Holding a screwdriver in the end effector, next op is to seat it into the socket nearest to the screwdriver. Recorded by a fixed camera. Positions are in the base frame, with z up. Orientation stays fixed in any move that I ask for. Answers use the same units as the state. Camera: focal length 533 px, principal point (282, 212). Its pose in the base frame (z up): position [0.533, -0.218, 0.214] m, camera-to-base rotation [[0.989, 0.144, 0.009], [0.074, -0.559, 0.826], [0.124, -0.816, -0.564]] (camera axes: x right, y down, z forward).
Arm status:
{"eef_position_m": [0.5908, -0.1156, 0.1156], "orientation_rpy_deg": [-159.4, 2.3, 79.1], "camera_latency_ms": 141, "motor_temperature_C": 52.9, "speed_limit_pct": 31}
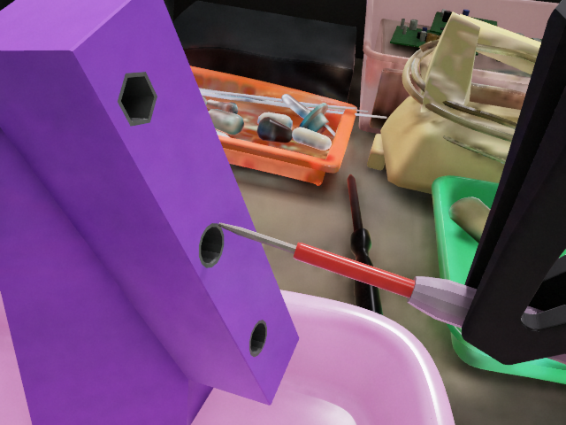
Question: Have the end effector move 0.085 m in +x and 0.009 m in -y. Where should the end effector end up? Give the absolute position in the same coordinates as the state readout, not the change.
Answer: [0.6758, -0.1246, 0.1156]

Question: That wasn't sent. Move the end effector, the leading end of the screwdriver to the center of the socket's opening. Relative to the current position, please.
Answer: [-0.0011, -0.0032, -0.0051]
